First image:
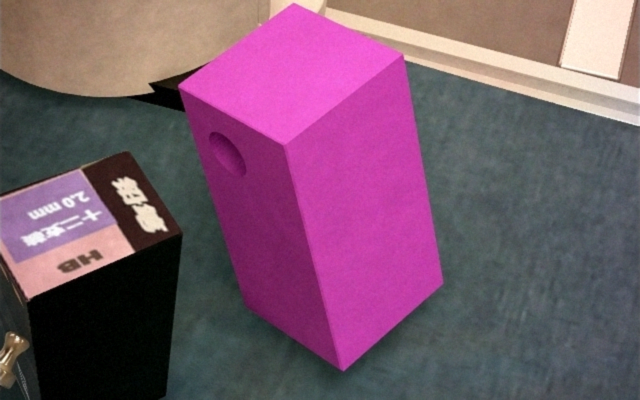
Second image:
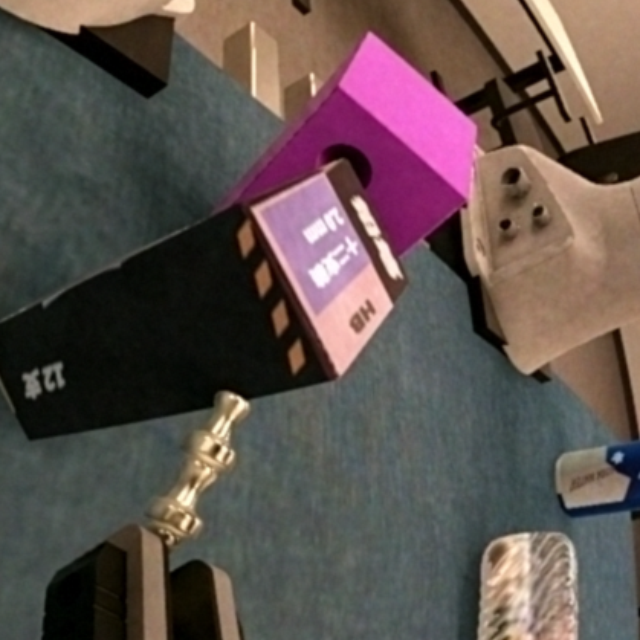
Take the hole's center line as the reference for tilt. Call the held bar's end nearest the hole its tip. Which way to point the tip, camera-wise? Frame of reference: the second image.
Away from the camera.
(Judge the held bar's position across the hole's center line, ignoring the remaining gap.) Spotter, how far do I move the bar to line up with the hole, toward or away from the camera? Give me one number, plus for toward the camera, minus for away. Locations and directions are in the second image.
+6.7 mm
